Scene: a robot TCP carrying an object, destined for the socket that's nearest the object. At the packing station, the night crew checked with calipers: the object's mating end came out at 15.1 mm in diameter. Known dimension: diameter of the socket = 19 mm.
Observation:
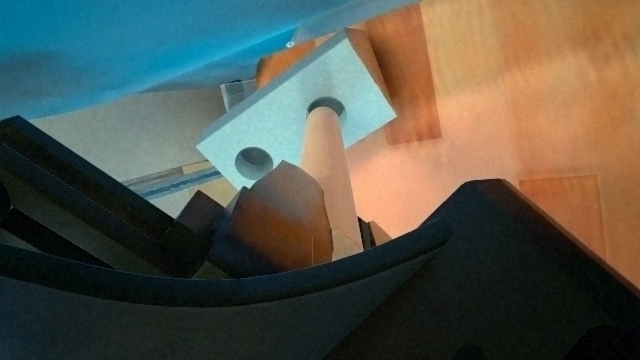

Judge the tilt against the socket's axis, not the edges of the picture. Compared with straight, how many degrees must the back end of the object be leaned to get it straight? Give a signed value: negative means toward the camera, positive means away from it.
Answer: +9.7°
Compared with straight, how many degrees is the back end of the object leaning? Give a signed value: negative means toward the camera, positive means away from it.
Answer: -9.7°
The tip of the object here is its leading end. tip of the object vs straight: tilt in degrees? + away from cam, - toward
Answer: +9.7°
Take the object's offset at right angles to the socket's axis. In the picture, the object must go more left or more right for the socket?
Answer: More right
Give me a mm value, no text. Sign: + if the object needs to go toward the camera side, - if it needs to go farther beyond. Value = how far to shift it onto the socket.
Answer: 2
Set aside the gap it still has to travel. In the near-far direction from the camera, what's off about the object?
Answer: It's too far from the camera.
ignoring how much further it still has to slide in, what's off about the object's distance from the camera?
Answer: it's too far
